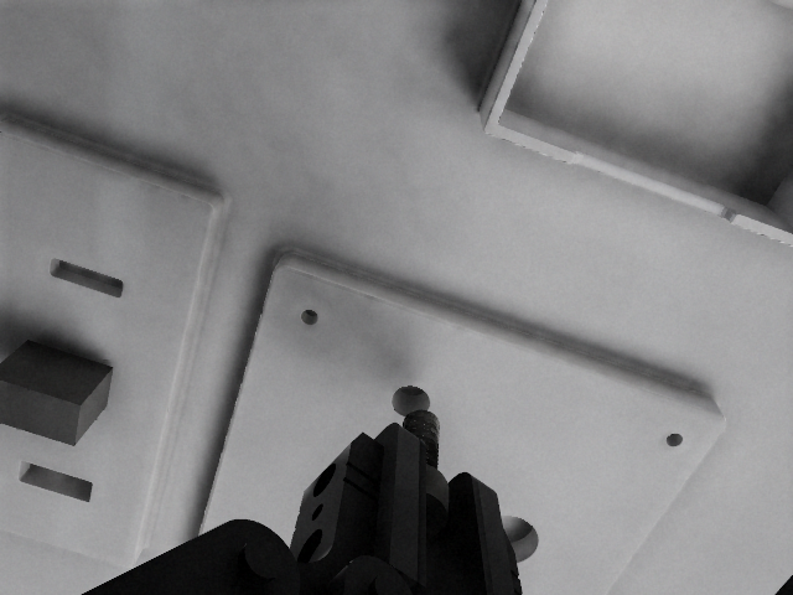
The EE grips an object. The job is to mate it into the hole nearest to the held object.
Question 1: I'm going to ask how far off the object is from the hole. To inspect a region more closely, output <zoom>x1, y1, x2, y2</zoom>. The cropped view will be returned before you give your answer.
<zoom>360, 330, 490, 460</zoom>
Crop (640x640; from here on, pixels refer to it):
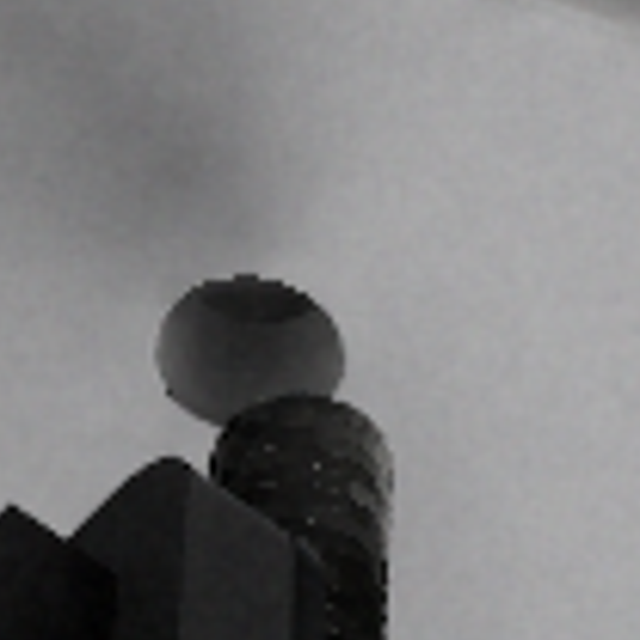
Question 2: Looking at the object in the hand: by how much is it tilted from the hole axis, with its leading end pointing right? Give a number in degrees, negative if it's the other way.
0
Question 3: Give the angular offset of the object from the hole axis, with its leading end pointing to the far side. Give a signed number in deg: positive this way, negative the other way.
0
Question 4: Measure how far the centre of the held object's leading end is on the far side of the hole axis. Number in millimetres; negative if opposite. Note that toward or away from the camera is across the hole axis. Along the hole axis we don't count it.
-1.6
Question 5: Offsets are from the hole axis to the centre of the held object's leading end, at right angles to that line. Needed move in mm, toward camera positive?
-1.6 mm
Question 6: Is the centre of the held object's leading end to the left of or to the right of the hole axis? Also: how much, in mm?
Right, 2.8 mm
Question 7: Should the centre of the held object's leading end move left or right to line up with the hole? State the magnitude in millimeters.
Left, 2.8 mm
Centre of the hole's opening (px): (248, 356)
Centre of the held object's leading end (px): (301, 464)
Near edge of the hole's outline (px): (255, 279)
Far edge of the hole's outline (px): (242, 432)
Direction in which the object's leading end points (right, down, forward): [0.08, -0.44, 0.90]
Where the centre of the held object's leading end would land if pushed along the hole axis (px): (310, 335)
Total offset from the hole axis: 3.2 mm
